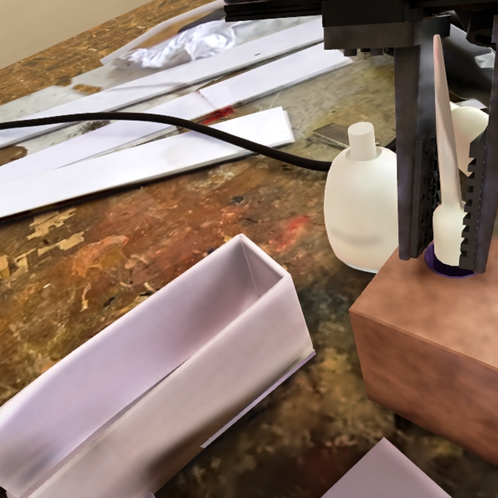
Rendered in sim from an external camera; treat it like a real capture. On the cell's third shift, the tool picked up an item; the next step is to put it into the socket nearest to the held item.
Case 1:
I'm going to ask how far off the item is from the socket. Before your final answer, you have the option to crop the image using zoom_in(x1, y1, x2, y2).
zoom_in(268, 100, 498, 330)
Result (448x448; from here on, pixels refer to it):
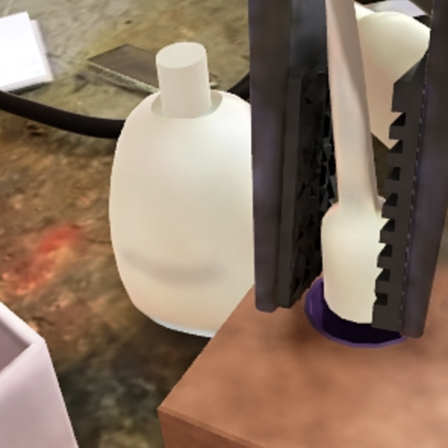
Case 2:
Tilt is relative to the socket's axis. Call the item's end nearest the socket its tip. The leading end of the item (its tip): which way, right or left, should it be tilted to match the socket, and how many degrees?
Left, 2.8°
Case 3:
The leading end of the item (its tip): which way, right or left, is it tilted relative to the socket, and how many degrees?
Right, 2.8°
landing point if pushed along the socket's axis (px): (367, 304)
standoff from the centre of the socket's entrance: 3.1 mm
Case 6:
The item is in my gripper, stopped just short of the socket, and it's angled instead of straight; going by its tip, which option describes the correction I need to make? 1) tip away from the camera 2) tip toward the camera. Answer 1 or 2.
2
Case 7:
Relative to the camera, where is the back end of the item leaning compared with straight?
Toward the camera
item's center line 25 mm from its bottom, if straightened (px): (366, 177)
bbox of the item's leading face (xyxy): [324, 261, 411, 322]
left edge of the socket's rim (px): (308, 304)
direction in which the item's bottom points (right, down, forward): [0.33, 0.65, 0.68]
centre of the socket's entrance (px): (367, 304)
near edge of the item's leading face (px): (368, 323)
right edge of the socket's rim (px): (427, 303)
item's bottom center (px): (367, 291)
